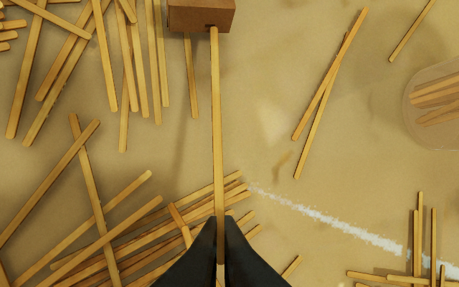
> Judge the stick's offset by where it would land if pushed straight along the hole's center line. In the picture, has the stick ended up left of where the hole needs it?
No
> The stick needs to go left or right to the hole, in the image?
Left
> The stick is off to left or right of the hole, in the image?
Right
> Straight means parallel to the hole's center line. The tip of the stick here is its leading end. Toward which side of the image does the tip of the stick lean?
Right
